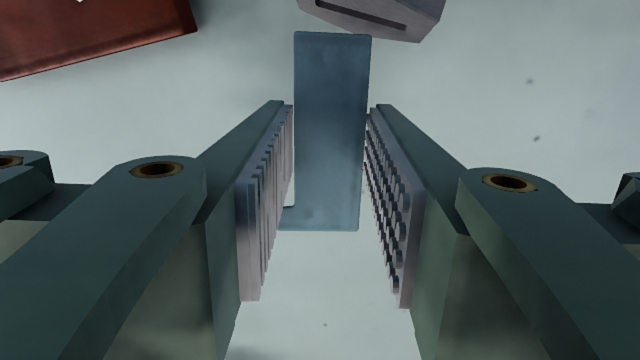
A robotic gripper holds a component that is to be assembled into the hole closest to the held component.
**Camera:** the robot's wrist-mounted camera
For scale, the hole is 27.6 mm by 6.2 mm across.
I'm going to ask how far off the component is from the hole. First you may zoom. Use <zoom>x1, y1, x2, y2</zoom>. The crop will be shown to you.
<zoom>200, 0, 530, 330</zoom>
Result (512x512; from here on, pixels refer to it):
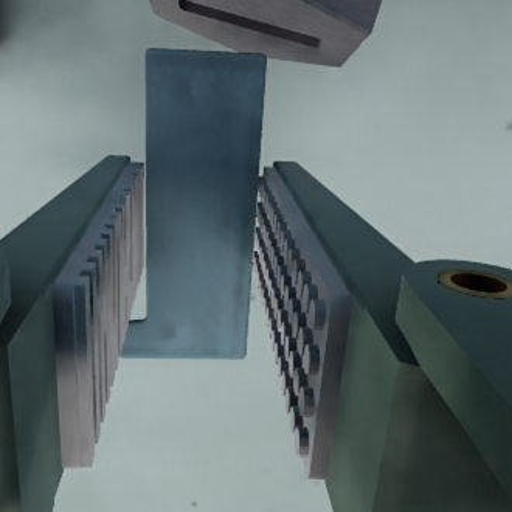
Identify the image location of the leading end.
(206, 49)
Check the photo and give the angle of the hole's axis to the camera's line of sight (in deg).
74°
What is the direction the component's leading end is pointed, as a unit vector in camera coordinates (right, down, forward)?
[0.07, -0.93, -0.36]
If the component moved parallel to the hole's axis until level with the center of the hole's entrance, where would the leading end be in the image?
(217, 13)
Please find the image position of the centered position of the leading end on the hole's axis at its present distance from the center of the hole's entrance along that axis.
(239, 59)
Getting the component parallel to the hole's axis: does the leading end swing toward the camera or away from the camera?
Away
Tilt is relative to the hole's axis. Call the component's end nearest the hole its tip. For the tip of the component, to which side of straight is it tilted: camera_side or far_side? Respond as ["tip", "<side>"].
["tip", "camera_side"]
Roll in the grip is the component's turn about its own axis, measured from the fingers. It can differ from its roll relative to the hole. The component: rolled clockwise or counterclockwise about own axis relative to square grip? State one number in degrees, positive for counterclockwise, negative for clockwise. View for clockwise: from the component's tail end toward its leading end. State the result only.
-5
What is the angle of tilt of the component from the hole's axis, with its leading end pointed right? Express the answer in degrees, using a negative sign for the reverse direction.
-12
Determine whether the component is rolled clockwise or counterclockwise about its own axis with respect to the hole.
Clockwise
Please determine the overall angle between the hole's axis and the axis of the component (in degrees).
18°
